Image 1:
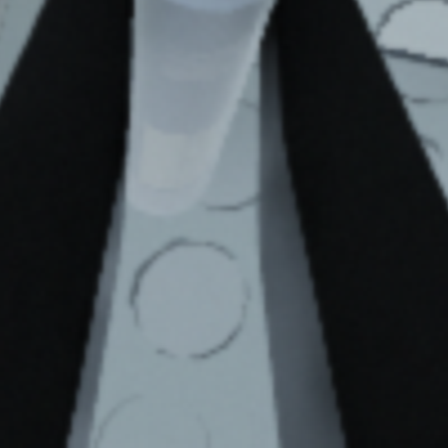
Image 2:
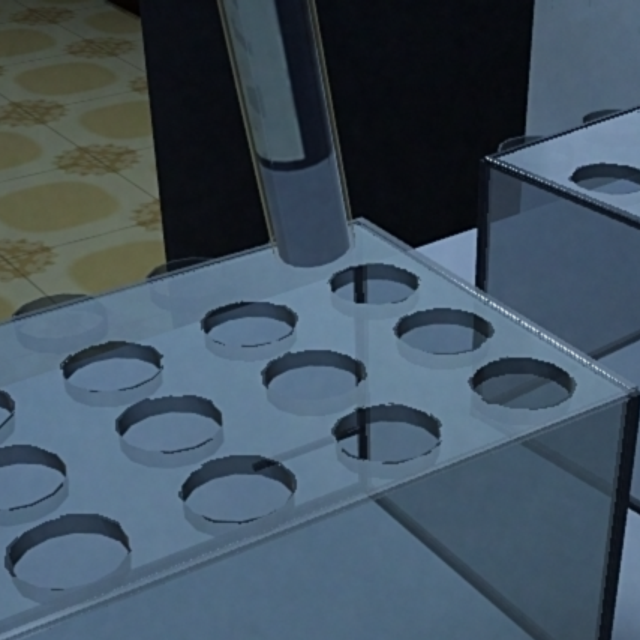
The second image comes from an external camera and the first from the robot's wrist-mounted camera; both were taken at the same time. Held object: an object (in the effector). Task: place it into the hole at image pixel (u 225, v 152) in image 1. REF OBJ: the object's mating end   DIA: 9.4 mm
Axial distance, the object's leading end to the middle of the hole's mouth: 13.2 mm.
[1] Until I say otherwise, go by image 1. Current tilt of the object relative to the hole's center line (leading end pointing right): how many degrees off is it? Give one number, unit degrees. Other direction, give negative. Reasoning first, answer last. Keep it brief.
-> Leading end at (163, 167)
50 mm back along its center line: (186, 58)
If it were straight, that would be at (60, 49)
The difference has a component of 124.2 px right
At about 13.16 px/mm, that's 124.2 / 13.16 = 9.4 mm
Its top leans asin(9.4 / 50) = 11° that way, so its leading end points left
So: -11
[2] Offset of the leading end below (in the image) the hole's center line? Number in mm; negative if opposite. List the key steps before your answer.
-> Leading end at (163, 167), hole at (225, 152)
Gap along the axis ≈ 13.2 mm
Pushed straight in, it lands at (182, 189)
Its miss has a component of 37.1 px toward the bottom of the picture
Scale that way ≈ 9.49 px/mm
Offset = 37.1 / 9.49 = 3.9 mm
So: 3.9
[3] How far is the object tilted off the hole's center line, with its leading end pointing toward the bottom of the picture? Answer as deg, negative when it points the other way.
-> -1
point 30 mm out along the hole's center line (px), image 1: (184, 91)
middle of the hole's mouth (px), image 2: (314, 374)
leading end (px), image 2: (314, 247)
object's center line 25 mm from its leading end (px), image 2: (272, 33)
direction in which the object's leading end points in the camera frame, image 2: [0.14, 0.70, 0.70]
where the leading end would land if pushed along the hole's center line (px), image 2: (317, 350)
